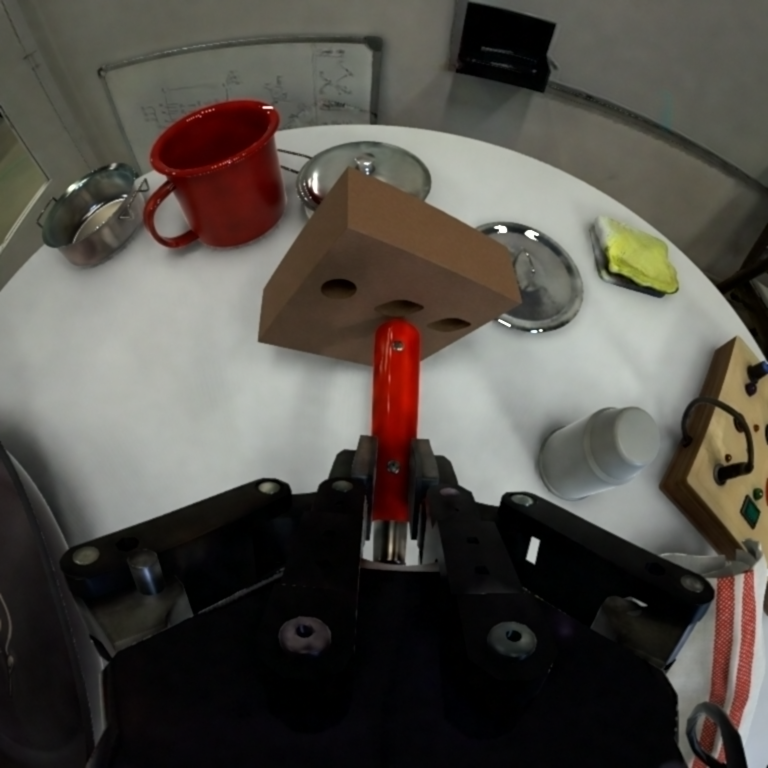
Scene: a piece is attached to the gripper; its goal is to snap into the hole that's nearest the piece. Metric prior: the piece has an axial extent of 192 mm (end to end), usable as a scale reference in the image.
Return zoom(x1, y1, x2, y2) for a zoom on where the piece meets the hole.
zoom(310, 250, 520, 460)
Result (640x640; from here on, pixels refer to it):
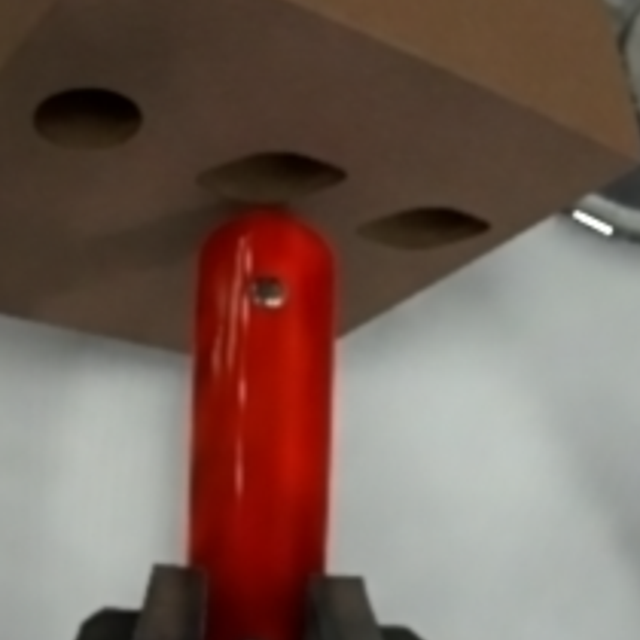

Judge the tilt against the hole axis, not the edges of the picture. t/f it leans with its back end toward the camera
true

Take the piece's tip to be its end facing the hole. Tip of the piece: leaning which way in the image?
Right

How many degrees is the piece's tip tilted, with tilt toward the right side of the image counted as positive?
5°

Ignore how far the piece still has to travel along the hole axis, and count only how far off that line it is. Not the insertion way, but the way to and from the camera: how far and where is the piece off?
9 mm too far from the camera

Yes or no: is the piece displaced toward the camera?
No

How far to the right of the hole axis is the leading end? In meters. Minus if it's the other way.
-0.001
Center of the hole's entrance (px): (271,177)
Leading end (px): (268,217)
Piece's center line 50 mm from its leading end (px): (257,542)
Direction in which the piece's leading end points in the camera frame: [0.05, -0.89, 0.45]
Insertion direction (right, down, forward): [-0.05, -0.93, 0.35]
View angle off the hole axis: 58°
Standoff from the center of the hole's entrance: 0.001 m
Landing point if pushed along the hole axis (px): (268,209)
